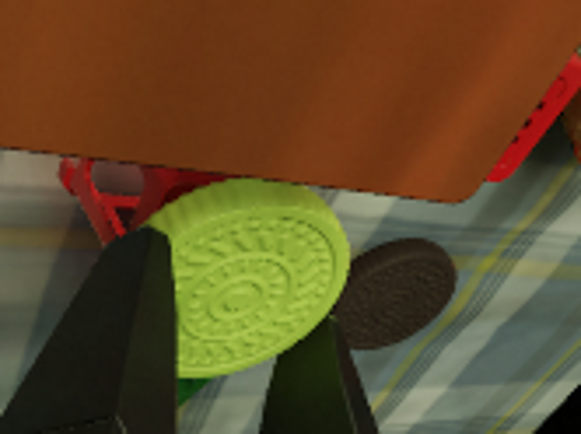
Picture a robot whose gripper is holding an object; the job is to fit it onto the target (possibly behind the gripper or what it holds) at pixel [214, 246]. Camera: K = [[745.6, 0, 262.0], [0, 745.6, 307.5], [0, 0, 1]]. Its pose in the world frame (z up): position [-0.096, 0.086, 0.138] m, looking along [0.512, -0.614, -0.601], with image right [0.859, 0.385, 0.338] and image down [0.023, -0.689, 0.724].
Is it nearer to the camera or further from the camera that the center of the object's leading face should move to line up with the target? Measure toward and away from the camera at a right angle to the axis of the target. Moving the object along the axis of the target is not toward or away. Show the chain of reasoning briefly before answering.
Leading end at (224, 271), target at (214, 246)
Gap along the axis ≈ 8.4 mm
Pushed straight on, it lands at (210, 240)
Its miss has a component of 6.5 px nearer to the camera
Scale that way ≈ 3.61 px/mm
Offset = 6.5 / 3.61 = 1.8 mm
=> Further

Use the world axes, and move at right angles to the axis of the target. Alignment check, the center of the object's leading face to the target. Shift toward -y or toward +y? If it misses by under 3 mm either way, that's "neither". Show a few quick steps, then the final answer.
Move to the right ≈ 0.2 mm, along [0.79, 0.61, 0.00]
Move further from the camera ≈ 1.8 mm, along [0.61, -0.79, 0.00]
y: 0.2 × 0.61 + 1.8 × -0.79 = -1.3 mm
=> neither

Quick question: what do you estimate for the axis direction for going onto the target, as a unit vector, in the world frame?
[0.00, 0.00, -1.00]

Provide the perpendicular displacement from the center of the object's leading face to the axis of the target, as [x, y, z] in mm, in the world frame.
[1.2, -1.3, 0.0]

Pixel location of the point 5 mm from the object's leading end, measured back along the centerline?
(233, 291)

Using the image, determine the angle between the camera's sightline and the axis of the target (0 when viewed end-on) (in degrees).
47

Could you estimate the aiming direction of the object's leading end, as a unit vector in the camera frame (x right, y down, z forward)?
[-0.35, -0.73, 0.59]
